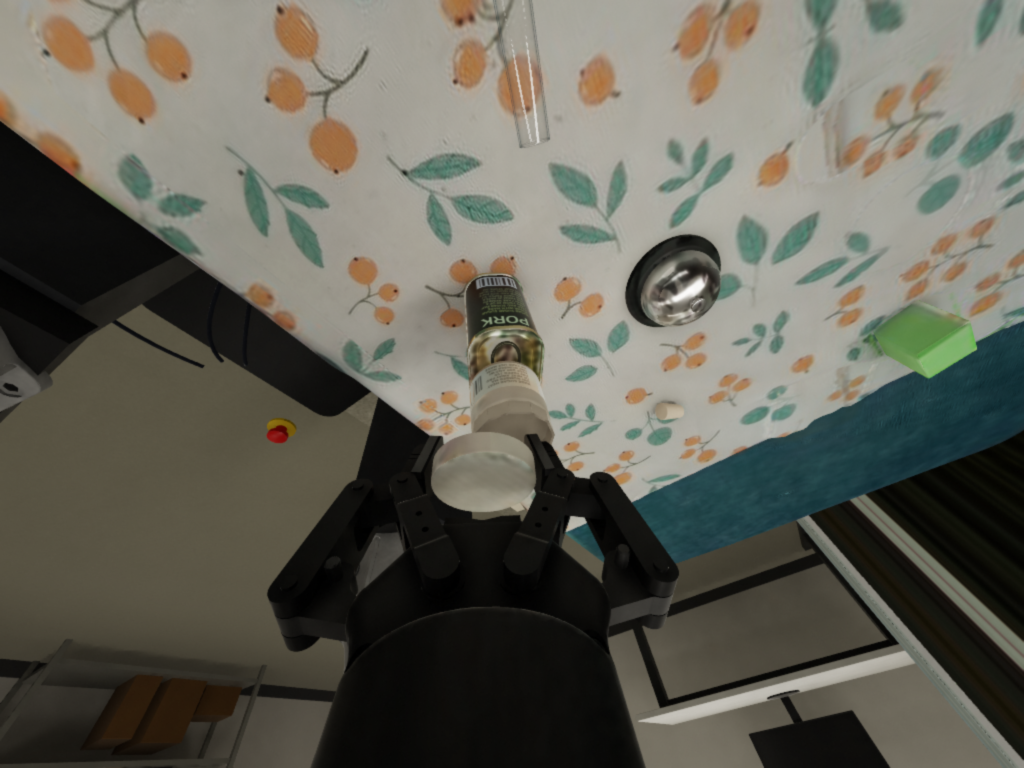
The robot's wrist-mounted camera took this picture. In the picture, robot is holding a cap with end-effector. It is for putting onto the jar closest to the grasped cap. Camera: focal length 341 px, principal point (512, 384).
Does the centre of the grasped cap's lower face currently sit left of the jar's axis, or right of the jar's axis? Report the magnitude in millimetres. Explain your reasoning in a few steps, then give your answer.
Leading end at (484, 465), jar at (514, 441)
Gap along the axis ≈ 14.9 mm
Pushed straight on, it lands at (482, 444)
Its miss has a component of 31.6 px left
Scale that way ≈ 1.72 px/mm
Offset = 31.6 / 1.72 = 18.4 mm
Answer: left, 18.4 mm

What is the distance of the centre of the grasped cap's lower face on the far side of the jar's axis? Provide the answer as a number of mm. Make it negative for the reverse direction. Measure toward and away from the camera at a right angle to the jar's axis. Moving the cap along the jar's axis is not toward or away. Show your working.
Leading end at (484, 465), jar at (514, 441)
Gap along the axis ≈ 14.9 mm
Pushed straight on, it lands at (482, 444)
Its miss has a component of 1.4 px closer to the camera
Scale that way ≈ 1.15 px/mm
Offset = 1.4 / 1.15 = 1.2 mm
Answer: -1.2

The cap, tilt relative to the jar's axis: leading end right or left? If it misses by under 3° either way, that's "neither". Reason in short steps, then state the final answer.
Leading end at (484, 465)
10 mm back along its center line: (484, 480)
If it were straight, that would be at (485, 480)
The difference has a component of 1.3 px left
At about 1.92 px/mm, that's 1.3 / 1.92 = 0.7 mm
Its back end leans asin(0.7 / 10) = 4° that way, so its leading end points right
Answer: right

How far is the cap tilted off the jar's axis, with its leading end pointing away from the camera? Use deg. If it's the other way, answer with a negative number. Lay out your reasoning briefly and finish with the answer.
Leading end at (484, 465)
10 mm back along its center line: (484, 480)
If it were straight, that would be at (485, 480)
The difference has a component of 0.3 px farther from the camera
At about 1.16 px/mm, that's 0.3 / 1.16 = 0.3 mm
Its back end leans asin(0.3 / 10) = 2° that way, so its leading end points closer to the camera
Answer: -2

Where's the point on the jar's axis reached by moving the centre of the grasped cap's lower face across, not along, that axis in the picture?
(517, 461)
